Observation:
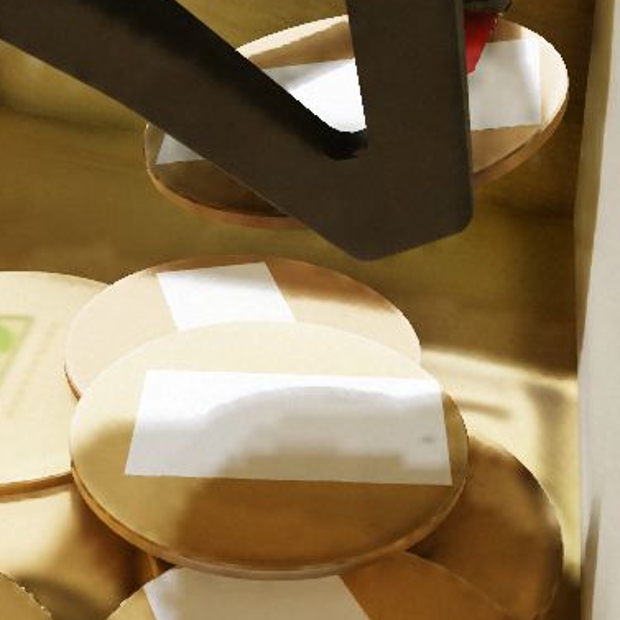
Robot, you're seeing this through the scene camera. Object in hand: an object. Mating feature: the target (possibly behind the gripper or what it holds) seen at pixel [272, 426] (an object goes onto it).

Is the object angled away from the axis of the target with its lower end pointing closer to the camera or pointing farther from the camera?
farther

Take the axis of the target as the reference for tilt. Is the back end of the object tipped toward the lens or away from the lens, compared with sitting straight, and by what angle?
Toward the lens, 4°

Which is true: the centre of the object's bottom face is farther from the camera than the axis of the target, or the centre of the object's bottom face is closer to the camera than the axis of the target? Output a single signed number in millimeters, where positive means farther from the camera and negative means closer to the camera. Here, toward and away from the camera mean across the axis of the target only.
15.4

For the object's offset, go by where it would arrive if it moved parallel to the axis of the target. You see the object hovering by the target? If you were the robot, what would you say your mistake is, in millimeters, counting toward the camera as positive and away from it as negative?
-15.4 mm

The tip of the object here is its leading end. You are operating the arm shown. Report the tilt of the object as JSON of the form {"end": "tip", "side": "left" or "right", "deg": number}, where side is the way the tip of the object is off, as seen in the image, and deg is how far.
{"end": "tip", "side": "right", "deg": 14}

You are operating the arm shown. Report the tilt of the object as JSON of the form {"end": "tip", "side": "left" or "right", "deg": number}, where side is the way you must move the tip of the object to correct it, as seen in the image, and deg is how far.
{"end": "tip", "side": "left", "deg": 14}

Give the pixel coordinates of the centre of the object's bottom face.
(353, 112)

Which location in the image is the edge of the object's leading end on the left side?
(148, 143)

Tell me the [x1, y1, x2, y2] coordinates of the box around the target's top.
[68, 317, 469, 567]

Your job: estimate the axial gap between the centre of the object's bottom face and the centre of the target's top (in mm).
41.1 mm

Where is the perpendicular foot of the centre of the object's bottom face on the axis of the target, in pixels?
(284, 159)

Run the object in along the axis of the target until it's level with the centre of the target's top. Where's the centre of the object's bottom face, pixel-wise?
(333, 367)

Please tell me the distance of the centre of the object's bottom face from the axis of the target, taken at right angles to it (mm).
17.5 mm
